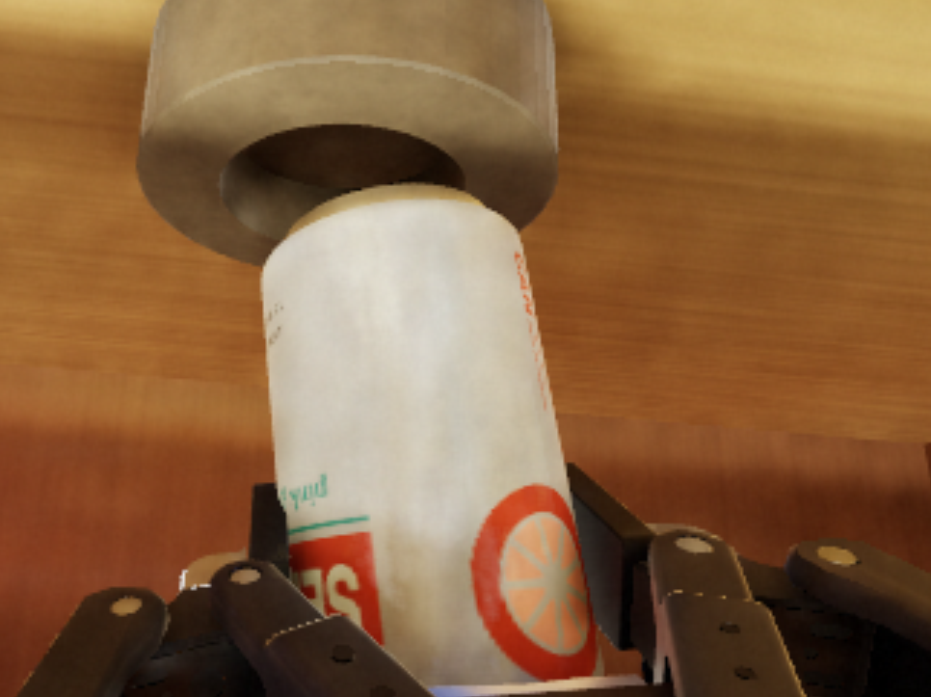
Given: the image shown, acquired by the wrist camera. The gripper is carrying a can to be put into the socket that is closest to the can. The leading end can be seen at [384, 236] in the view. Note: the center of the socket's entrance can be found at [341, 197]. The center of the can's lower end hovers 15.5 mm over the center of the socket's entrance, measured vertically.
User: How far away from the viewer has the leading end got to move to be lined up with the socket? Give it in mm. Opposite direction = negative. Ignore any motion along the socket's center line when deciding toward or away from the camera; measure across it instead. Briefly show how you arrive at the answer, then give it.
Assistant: Leading end at [384, 236], socket at [341, 197]
Gap along the axis ≈ 15.5 mm
Pushed straight in, it lands at [385, 176]
Its miss has a component of 20.5 px toward the viewer
Scale that way ≈ 2.15 px/mm
Offset = 20.5 / 2.15 = 9.5 mm
So: 9.5
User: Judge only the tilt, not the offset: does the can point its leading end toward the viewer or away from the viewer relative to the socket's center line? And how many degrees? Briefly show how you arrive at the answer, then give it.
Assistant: If it were straight, the can would be seen about 63° from end-on
It's seen about 63° from end-on
Its tail end leans 63 - 63 = 0°
So: 0°
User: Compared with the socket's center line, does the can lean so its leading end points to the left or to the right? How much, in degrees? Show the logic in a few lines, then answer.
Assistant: Leading end at [384, 236]
50 mm back along its center line: [412, 450]
If it were straight, that would be at [378, 451]
The difference has a component of 33.3 px to the right
At about 4.82 px/mm, that's 33.3 / 4.82 = 6.9 mm
Its tail end leans asin(6.9 / 50) = 8° that way, so its leading end points to the left
So: 8° left
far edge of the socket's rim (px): [342, 250]
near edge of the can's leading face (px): [389, 181]
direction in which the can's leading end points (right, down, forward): [-0.07, -0.95, 0.30]
